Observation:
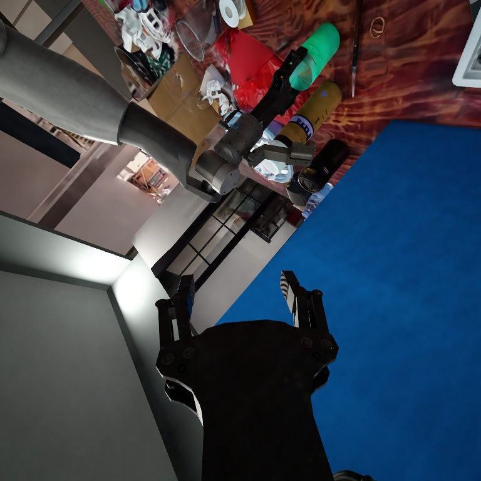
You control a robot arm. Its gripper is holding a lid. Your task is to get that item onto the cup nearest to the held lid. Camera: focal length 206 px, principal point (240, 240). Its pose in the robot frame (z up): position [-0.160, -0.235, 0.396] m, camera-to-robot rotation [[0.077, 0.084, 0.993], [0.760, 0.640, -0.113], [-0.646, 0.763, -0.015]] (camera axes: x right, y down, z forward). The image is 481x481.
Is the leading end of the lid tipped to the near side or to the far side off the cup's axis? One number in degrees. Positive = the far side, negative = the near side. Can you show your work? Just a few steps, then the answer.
If it were straight, the lid would be seen about 51° from end-on
It's seen about 48° from end-on
Its tail end leans 51 - 48 = 3° to the near side, so its leading end points to the far side
Answer: 3
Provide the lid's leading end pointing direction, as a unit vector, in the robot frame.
[0.01, -0.10, -1.00]
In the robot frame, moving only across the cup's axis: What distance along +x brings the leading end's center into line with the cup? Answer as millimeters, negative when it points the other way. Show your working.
Move right ≈ 0.6 mm, along [0.40, 0.91, 0.00]
Move to the far side ≈ -0.3 mm, along [0.91, -0.40, 0.00]
x: 0.6 × 0.4 + -0.3 × 0.91 = 0.0 mm
Answer: 0.0
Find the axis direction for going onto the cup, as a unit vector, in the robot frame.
[0.00, 0.00, -1.00]
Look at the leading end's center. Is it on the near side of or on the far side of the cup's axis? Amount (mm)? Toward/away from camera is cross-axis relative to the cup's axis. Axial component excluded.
Can't tell exactly from this view: somewhere between 8.0 mm to the near side and 3.0 mm to the far side. I'd look again from closer, or from another side.
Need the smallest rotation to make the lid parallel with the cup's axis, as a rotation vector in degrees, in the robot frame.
[6, 1, 0]
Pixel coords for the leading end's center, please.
(301, 69)
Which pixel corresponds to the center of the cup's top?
(304, 66)
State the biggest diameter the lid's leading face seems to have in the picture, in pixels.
35 px
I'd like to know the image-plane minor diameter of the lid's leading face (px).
27 px
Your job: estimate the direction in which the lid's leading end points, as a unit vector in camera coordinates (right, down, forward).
[0.57, -0.82, 0.04]
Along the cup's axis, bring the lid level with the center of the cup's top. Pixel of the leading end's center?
(304, 66)
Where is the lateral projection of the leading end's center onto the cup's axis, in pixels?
(301, 69)
